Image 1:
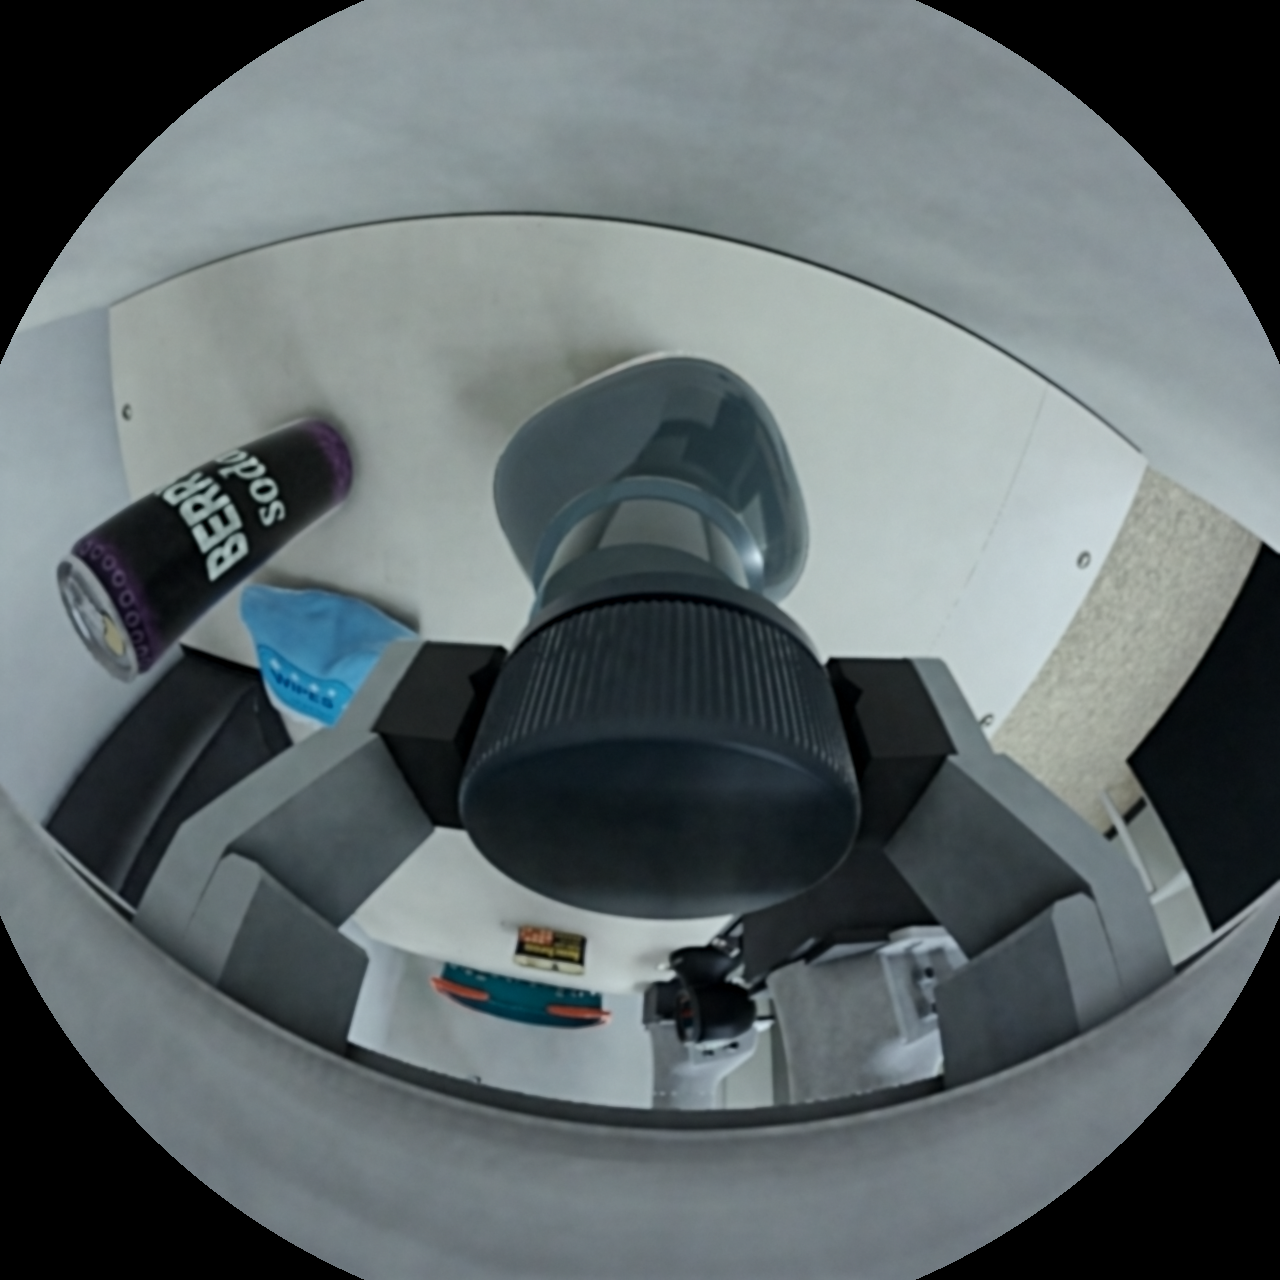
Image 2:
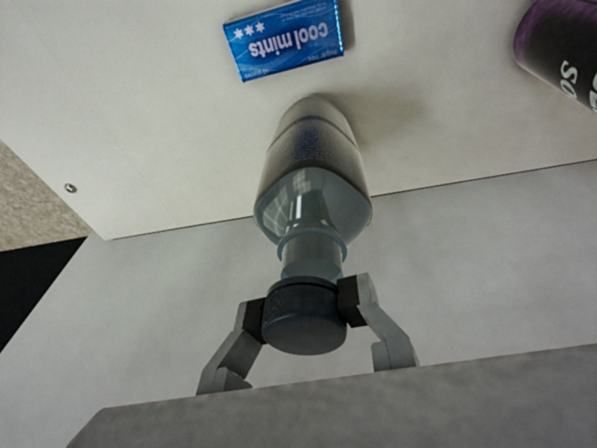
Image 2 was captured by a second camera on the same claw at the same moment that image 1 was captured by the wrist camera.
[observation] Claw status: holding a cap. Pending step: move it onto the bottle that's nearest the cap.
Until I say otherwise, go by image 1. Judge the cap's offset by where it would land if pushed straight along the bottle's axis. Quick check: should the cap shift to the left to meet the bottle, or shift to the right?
It should shift to the left.
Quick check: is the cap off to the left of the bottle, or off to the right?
It's off to the right.
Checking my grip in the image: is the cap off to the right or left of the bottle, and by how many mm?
Right, 3.3 mm
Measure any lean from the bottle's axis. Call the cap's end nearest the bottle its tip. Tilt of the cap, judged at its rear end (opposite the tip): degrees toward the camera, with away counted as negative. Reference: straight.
-2°
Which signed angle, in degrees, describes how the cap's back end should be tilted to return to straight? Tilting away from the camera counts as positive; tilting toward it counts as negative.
-2°
